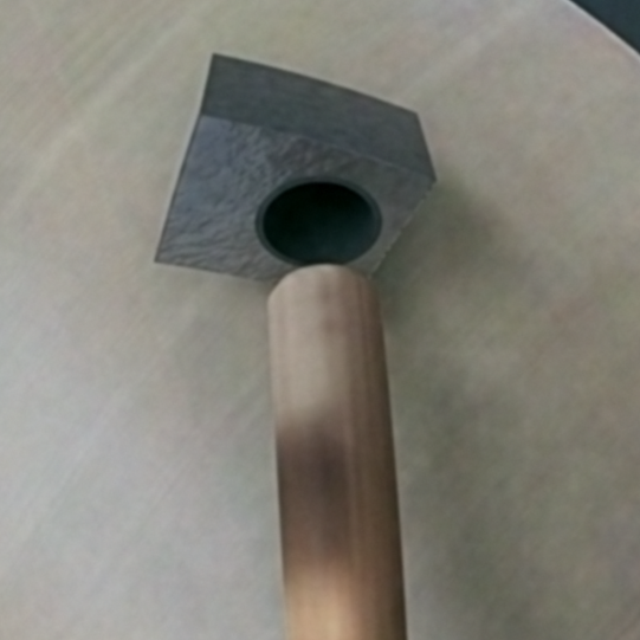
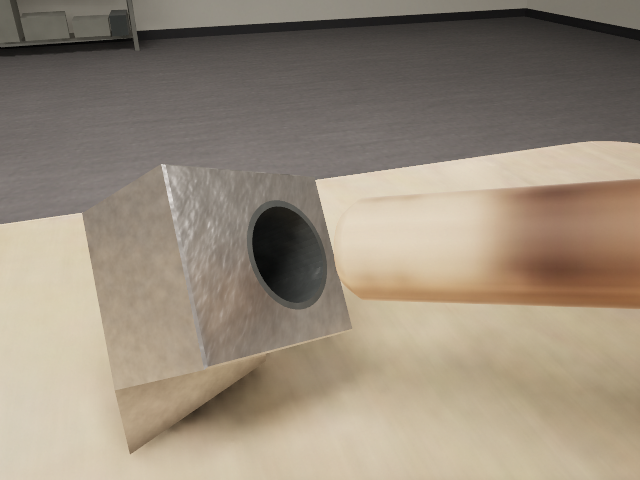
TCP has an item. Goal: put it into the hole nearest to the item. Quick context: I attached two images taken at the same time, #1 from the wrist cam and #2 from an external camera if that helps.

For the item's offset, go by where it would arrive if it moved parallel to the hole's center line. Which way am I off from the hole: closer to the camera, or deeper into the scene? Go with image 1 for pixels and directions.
Deeper into the scene.
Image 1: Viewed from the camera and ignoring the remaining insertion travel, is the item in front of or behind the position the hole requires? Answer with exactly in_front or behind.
behind
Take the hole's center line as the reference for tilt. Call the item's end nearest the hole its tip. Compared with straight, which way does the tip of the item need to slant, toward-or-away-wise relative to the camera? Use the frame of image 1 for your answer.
Away from the camera
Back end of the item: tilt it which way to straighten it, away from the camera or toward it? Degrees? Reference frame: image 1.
Toward the camera, 16.9°
